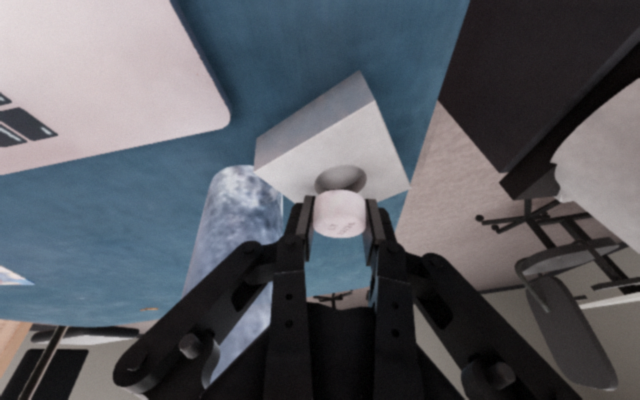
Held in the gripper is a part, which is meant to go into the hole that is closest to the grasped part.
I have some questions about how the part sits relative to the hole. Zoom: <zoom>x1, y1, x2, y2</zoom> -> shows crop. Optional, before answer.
<zoom>280, 110, 400, 230</zoom>
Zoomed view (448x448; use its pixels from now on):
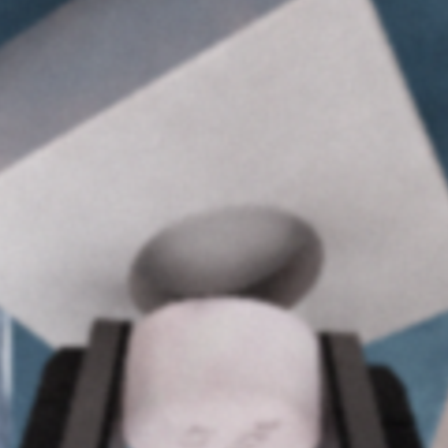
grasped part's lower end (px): (222, 349)
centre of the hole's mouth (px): (225, 276)
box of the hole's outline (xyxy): [127, 204, 323, 335]
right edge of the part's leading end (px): (318, 345)
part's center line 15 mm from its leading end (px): (220, 429)
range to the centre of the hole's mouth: 14.4 cm
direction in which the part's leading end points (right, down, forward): [0.07, -0.85, 0.52]
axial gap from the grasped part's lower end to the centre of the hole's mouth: 13.6 mm
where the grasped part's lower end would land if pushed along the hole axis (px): (210, 289)
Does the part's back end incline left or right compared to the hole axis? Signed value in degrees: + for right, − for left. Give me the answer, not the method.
-11
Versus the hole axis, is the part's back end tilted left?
yes
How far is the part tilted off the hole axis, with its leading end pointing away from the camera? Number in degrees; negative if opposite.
-3
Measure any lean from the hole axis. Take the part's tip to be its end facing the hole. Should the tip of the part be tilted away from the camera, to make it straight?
Yes
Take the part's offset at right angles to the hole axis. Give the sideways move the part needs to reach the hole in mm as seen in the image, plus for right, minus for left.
+3.2 mm
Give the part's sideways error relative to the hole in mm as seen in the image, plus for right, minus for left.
-3.2 mm
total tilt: 12 degrees
